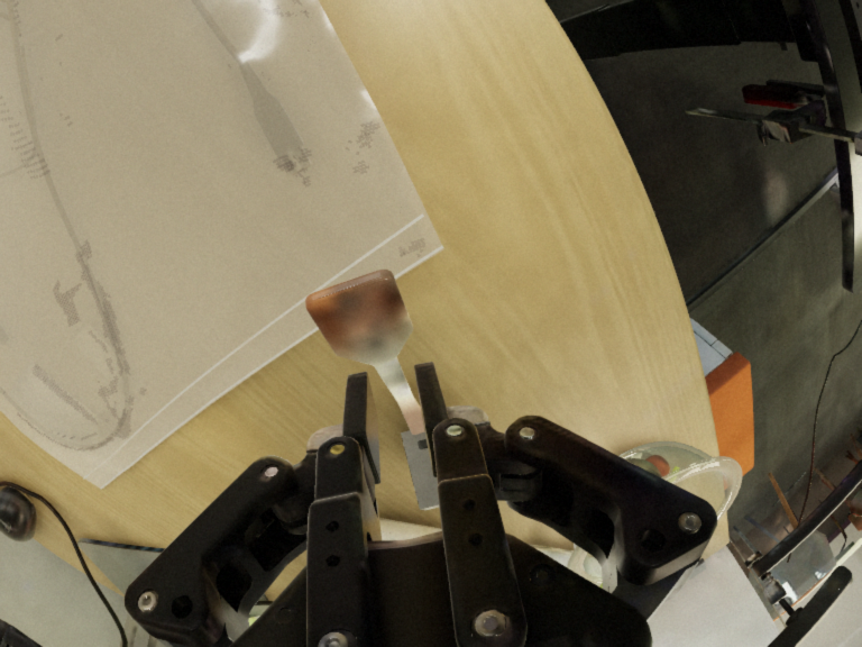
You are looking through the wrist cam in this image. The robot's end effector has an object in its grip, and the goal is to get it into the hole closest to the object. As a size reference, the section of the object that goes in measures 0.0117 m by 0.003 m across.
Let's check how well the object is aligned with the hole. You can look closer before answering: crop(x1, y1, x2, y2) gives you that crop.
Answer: crop(360, 340, 480, 460)
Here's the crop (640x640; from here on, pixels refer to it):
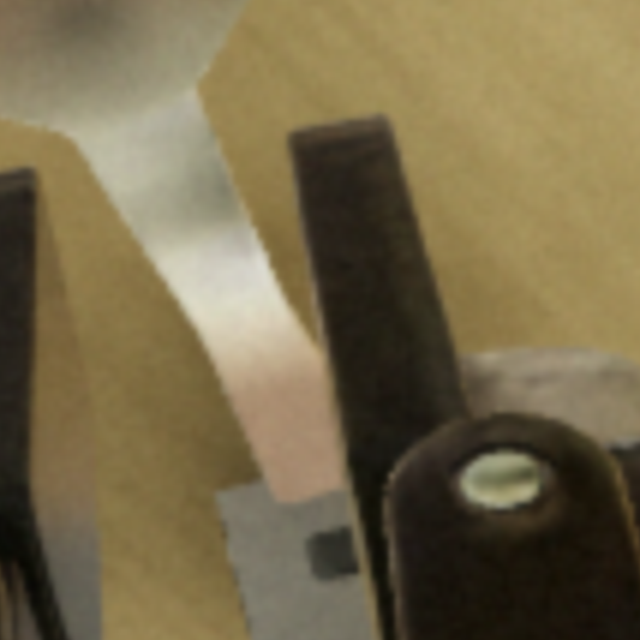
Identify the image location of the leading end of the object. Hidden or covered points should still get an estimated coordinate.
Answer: [330, 478]
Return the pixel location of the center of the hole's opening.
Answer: [369, 544]
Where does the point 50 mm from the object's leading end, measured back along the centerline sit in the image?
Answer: [256, 344]
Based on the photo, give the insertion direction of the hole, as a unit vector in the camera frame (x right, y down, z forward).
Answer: [0.11, 0.43, 0.90]
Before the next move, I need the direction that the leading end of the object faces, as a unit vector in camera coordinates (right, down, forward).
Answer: [0.10, 0.45, 0.89]
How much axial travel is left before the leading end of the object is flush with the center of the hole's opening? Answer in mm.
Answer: Hard to tell when looking along the axis: about 6 to 34 mm. A side view would help.
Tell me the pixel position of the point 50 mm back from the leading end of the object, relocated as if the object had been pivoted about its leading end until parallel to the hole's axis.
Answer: [252, 358]
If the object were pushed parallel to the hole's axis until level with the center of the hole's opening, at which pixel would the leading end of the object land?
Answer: [363, 528]
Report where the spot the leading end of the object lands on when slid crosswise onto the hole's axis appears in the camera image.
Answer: [337, 496]
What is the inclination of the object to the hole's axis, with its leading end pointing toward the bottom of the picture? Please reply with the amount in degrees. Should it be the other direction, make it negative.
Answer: +1
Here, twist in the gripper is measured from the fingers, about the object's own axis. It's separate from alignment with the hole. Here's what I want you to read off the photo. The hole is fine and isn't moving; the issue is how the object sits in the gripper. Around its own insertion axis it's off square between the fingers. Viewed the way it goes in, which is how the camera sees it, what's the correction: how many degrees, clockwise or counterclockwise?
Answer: 8 degrees clockwise
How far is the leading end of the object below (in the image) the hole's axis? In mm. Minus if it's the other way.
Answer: -2
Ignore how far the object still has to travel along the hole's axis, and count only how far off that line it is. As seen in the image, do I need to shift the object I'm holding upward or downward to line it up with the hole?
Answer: downward
